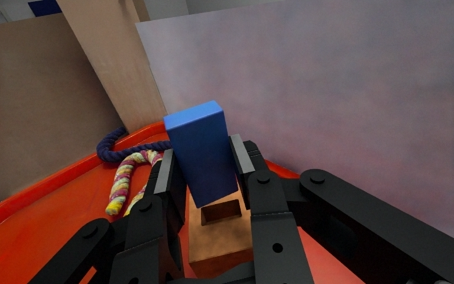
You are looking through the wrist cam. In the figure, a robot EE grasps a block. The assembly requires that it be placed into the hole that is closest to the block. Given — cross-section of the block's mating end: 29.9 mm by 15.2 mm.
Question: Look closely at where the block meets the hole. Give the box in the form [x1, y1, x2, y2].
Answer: [110, 90, 290, 270]
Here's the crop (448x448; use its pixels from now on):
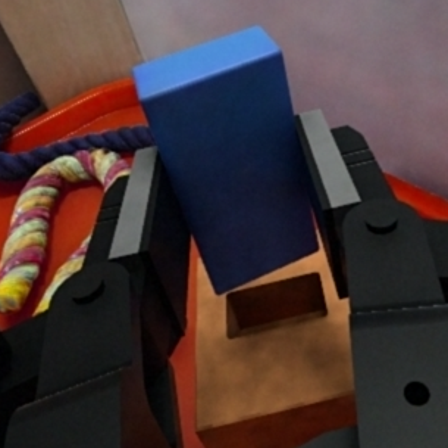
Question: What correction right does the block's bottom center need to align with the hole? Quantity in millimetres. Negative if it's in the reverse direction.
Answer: -0.6
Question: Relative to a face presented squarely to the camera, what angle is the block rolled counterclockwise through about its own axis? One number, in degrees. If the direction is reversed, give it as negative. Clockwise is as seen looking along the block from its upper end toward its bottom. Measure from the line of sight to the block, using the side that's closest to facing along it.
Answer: +6
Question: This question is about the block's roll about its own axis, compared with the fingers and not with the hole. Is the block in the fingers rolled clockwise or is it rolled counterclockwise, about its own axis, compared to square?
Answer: Counterclockwise
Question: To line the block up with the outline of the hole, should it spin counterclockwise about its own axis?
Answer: No
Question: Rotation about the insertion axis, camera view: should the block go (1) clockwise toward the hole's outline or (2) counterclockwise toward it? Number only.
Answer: 1
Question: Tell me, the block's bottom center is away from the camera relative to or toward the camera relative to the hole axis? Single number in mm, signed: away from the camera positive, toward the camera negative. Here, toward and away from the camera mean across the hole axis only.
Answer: -5.6
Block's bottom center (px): (261, 255)
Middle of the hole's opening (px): (274, 304)
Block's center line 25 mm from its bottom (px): (240, 187)
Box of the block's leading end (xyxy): [203, 216, 322, 298]
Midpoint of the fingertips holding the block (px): (241, 177)
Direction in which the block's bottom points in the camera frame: [0.17, 0.80, 0.57]
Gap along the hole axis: 29.2 mm
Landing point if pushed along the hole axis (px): (281, 318)
